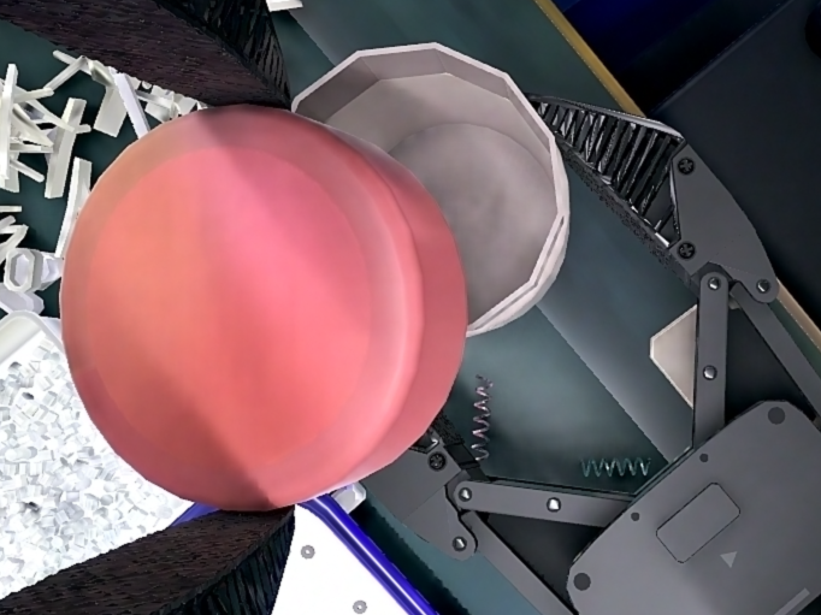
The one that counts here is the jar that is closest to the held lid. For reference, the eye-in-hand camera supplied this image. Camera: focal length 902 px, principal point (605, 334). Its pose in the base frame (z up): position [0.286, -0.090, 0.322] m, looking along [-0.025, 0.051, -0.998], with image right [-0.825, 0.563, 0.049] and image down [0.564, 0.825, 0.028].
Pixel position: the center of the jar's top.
(415, 192)

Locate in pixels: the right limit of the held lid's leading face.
(470, 309)

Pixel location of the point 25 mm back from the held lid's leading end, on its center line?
(229, 309)

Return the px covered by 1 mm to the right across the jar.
4.1

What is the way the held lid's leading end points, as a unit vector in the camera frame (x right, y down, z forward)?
[0.22, -0.03, 0.97]

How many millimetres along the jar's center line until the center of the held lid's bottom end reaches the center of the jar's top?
Can't tell exactly from nearly end-on: about 7 to 31 mm. A look from the side would settle it.

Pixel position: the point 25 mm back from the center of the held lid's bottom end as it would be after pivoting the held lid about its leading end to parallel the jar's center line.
(263, 308)

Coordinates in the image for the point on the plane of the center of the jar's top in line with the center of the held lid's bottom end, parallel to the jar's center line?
(325, 308)

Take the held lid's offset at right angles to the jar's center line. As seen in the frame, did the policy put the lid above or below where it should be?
Below

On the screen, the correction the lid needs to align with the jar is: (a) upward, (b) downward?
(a) upward

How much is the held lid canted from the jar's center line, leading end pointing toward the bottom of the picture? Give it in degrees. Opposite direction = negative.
-0.2

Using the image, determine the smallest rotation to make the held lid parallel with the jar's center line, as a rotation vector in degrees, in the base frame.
[-9, -13, 0]

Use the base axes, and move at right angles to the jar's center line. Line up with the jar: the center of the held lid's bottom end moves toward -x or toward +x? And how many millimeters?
-x, 34.1 mm

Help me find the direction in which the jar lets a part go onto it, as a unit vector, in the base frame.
[0.00, 0.00, -1.00]

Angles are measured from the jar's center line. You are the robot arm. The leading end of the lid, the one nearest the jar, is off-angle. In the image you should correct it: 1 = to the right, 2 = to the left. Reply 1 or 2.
2

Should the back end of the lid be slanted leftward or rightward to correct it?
It should be slanted rightward.

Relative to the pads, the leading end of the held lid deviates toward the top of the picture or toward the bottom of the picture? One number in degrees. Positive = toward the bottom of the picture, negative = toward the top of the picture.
-0.4

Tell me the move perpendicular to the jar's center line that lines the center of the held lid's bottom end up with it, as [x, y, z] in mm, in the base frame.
[-34.1, -11.2, 0.0]

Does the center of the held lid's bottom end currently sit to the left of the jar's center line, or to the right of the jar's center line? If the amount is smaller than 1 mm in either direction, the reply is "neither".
Left

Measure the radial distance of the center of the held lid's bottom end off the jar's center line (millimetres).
35.9 mm
